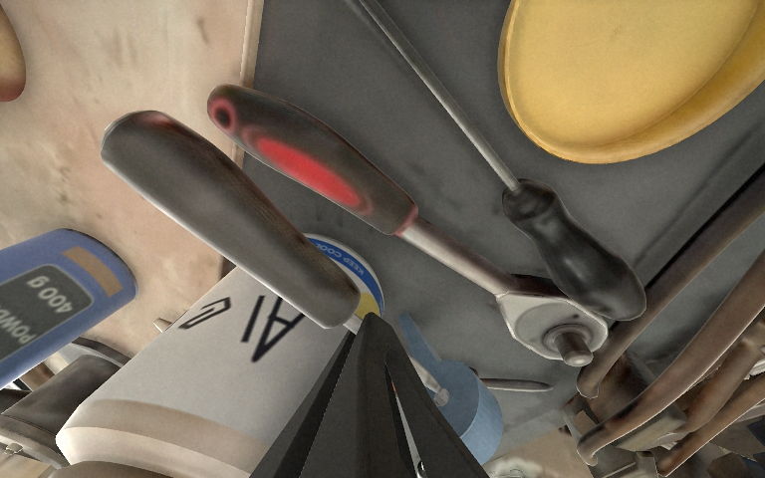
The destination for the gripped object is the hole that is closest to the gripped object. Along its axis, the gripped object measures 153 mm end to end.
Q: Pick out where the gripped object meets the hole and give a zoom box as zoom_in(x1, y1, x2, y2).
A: zoom_in(380, 350, 480, 450)
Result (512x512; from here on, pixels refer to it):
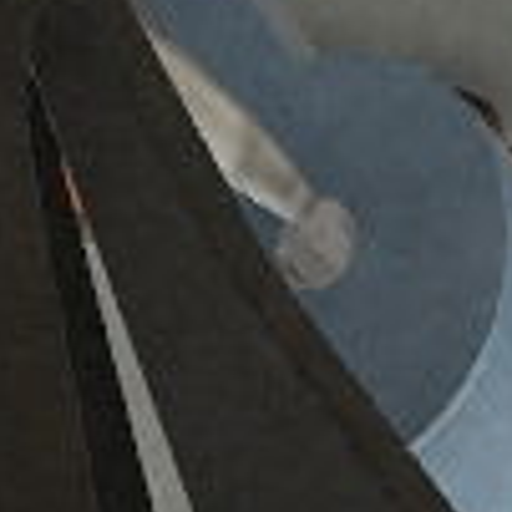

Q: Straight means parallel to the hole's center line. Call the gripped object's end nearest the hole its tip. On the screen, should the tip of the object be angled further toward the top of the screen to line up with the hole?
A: No

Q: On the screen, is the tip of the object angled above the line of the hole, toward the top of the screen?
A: Yes

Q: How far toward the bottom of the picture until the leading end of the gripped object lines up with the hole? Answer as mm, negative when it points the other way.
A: 2

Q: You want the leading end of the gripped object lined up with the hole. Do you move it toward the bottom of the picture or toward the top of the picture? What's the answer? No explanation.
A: Down

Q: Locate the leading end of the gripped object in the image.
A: (304, 206)

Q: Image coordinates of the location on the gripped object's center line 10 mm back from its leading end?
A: (241, 152)

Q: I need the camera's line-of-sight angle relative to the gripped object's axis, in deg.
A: 42

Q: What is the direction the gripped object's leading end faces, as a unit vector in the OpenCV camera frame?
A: [0.65, 0.69, 0.32]

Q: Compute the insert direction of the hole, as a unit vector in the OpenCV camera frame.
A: [0.62, 0.73, 0.30]

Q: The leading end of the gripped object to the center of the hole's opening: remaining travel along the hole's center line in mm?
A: 4 mm

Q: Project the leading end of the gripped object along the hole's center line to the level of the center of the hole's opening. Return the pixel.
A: (325, 226)

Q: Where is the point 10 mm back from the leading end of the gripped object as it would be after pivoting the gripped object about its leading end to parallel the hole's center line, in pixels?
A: (245, 147)

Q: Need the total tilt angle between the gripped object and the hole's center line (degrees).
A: 3
